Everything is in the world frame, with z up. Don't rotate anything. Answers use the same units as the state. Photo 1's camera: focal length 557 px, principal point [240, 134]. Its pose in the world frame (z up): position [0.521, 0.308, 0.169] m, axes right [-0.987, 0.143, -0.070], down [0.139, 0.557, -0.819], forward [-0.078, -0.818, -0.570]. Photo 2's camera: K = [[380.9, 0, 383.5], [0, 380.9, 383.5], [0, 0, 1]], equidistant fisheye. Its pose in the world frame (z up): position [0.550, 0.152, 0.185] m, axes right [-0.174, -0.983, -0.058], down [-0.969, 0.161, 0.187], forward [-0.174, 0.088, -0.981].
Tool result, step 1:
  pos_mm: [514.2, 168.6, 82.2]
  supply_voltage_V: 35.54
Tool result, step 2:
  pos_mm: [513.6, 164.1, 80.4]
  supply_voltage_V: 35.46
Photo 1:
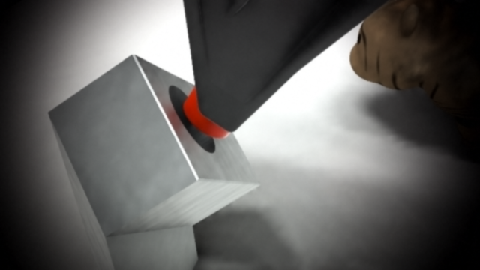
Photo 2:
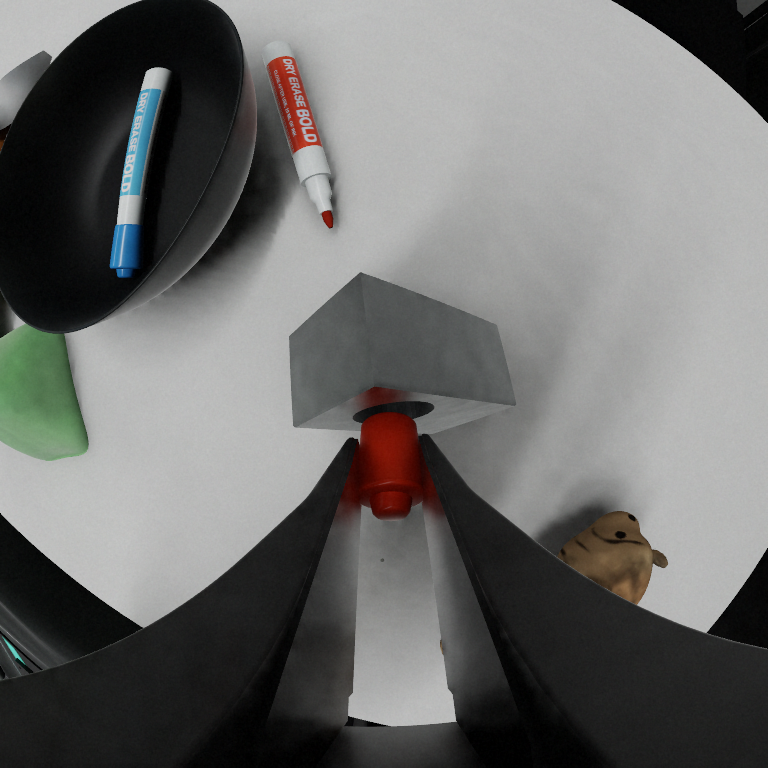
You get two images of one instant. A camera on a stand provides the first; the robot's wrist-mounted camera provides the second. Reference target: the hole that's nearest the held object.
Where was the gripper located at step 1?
[514.2, 168.6, 82.2]
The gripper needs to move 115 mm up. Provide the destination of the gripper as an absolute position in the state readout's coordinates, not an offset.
[513.6, 164.1, 195.4]
